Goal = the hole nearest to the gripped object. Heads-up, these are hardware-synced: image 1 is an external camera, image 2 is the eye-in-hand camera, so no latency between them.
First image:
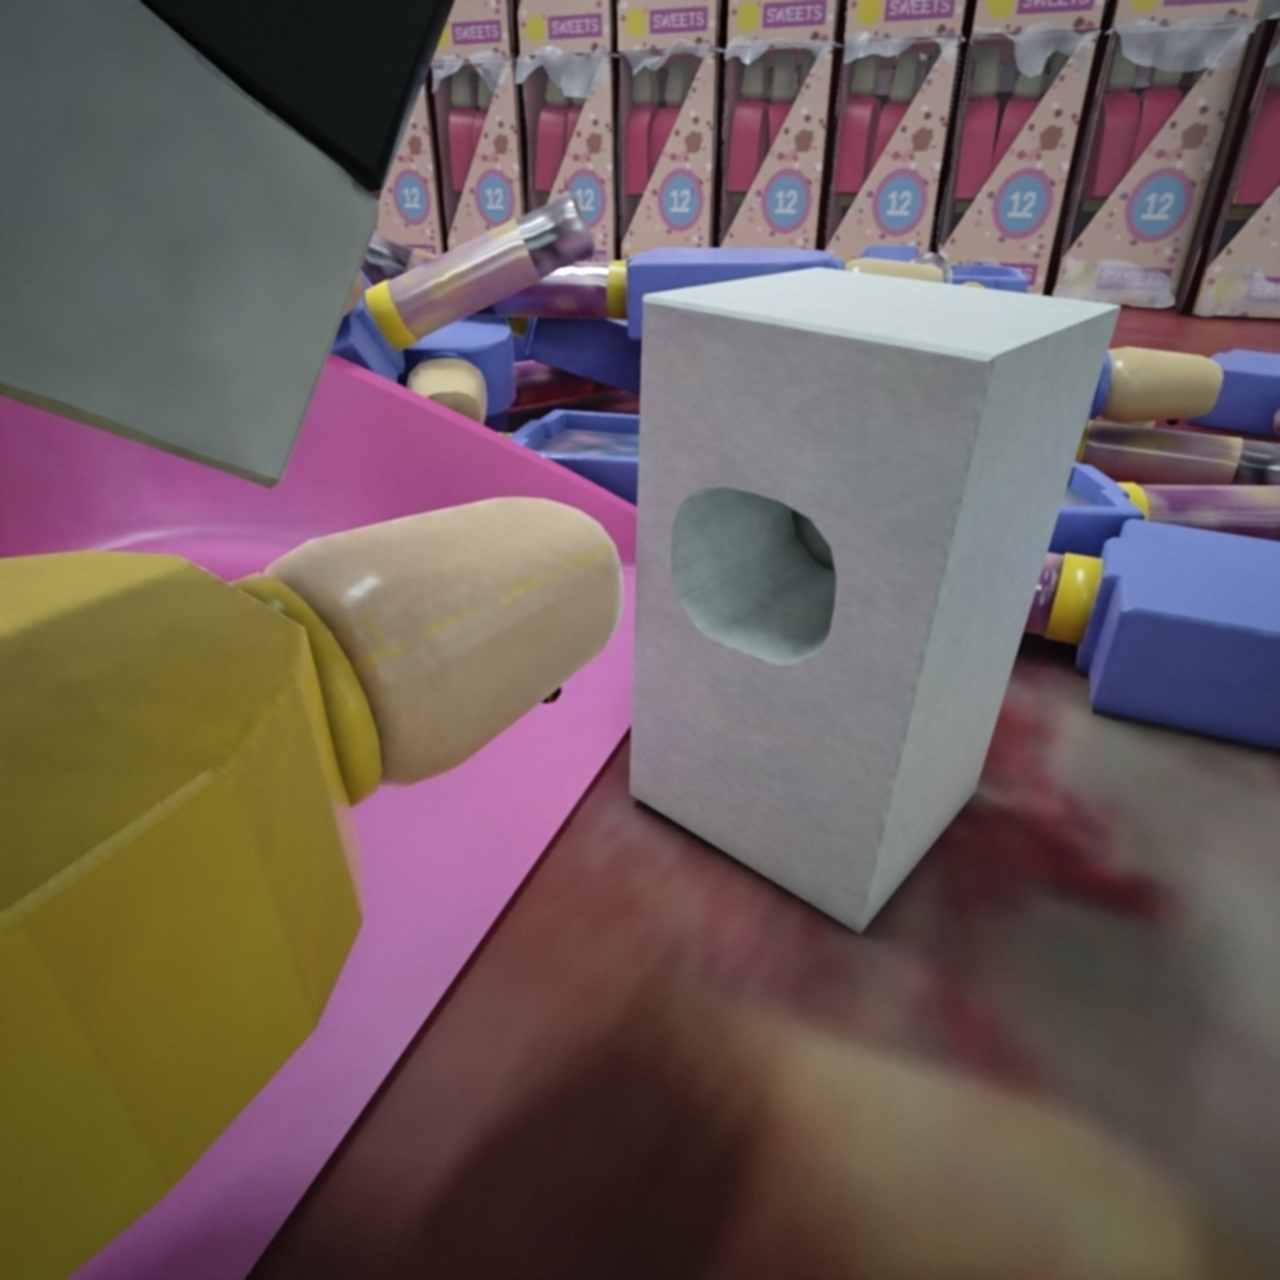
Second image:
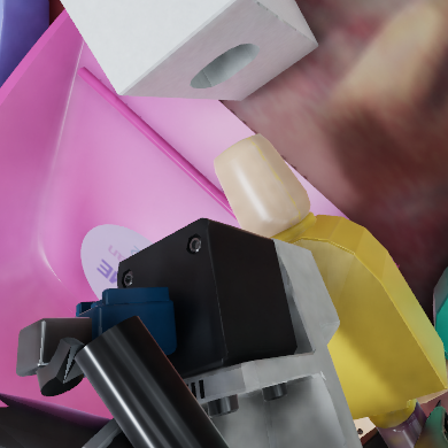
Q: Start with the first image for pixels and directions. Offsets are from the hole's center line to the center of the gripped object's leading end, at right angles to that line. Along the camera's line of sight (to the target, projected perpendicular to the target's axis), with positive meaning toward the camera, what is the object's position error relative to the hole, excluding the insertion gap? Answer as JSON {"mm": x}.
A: {"mm": -2}

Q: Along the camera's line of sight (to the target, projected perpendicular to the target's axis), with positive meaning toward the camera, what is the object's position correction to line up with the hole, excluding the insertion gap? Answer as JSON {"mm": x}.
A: {"mm": 2}

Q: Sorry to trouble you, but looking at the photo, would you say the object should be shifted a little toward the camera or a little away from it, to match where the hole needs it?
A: toward

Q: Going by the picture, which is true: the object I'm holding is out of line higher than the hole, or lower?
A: higher
